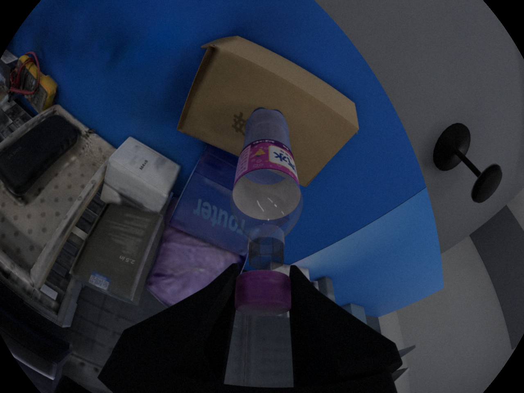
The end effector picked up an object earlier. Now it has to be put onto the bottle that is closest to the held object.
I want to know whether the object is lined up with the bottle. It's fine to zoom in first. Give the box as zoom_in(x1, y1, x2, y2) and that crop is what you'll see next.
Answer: zoom_in(170, 180, 320, 330)
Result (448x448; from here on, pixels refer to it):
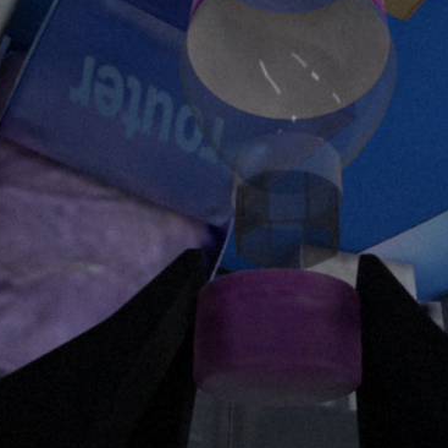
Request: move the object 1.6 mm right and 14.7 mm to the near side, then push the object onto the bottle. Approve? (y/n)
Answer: No. That move goes the wrong way. Move the object 1.6 mm right and 14.7 mm to the far side. Then guide it straight on.
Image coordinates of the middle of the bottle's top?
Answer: (286, 246)
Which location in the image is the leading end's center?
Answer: (278, 302)
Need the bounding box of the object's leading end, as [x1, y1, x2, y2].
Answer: [196, 266, 360, 330]
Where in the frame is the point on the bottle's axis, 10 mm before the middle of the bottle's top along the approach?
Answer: (286, 286)
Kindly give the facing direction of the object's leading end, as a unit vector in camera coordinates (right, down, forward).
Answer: [0.02, -0.68, 0.73]
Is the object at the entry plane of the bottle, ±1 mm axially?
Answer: no
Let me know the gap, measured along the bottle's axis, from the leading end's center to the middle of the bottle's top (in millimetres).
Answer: 20.2 mm
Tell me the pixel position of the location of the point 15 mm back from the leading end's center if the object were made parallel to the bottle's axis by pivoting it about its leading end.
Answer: (277, 378)
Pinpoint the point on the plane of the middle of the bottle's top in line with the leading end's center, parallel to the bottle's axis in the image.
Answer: (279, 211)
